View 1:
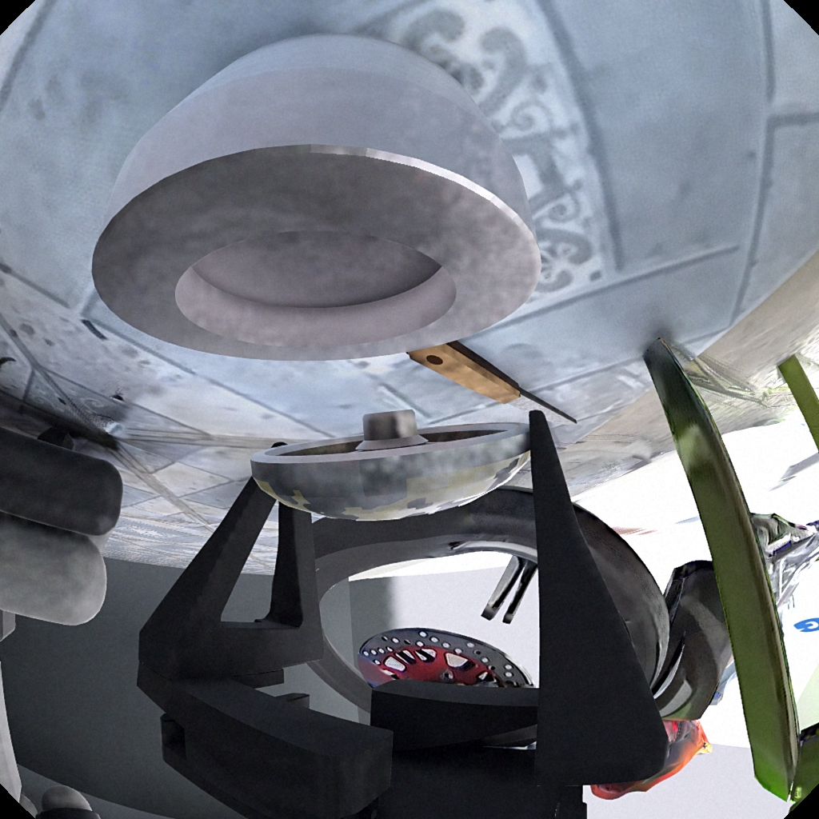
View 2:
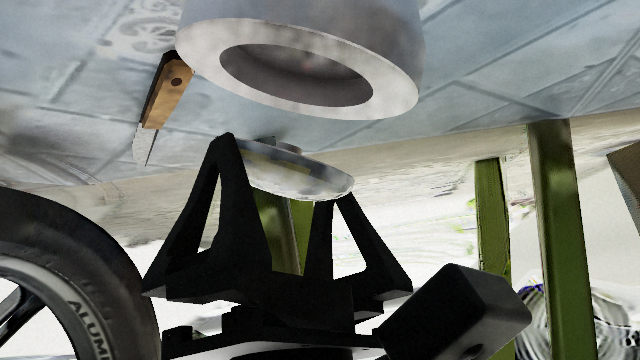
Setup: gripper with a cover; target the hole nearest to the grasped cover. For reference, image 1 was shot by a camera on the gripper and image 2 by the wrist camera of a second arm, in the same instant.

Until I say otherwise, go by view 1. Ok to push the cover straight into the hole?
No. Tilt the cover's back end 4° left and 6° closer to the camera, pivoting on its leading end. Shift the cover 19.3 mm left and 2.0 mm closer to the camera. Then push it straight in.
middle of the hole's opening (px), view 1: (315, 307)
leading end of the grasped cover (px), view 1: (388, 411)
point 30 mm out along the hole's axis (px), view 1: (316, 414)
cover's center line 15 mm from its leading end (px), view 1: (394, 466)
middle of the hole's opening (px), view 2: (296, 79)
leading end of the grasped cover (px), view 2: (289, 145)
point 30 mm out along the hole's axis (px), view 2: (283, 135)
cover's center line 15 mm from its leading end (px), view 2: (281, 172)
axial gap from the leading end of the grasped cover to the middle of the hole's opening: 30.0 mm
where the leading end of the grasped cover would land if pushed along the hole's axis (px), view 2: (302, 92)
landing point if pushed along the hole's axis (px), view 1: (383, 308)
